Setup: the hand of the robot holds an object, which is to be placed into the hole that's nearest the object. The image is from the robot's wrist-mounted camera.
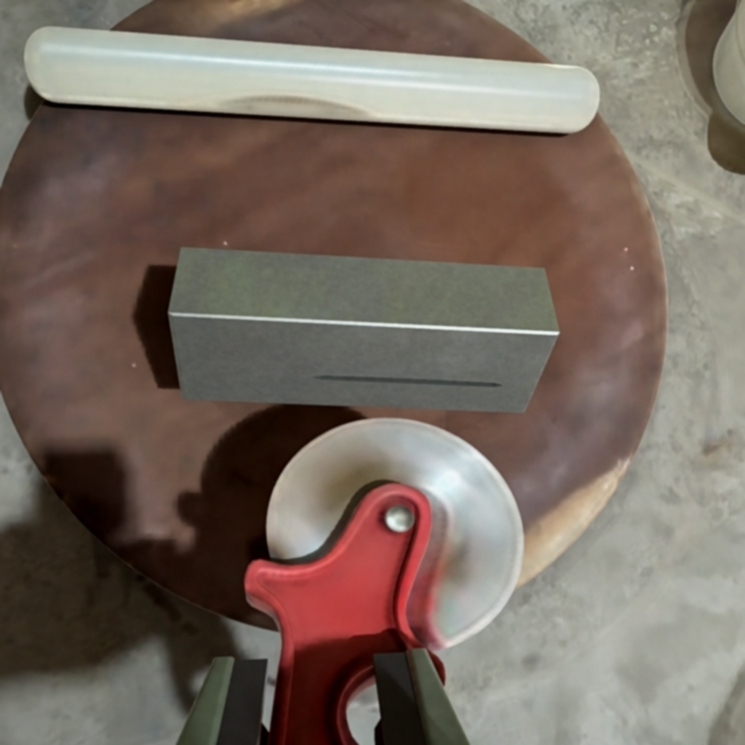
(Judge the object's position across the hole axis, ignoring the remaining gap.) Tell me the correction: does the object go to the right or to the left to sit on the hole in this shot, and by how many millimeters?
To the right, 5.9 millimeters

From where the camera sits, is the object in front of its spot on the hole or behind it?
behind

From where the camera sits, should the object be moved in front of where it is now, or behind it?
in front

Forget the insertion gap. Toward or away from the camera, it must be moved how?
Toward the camera
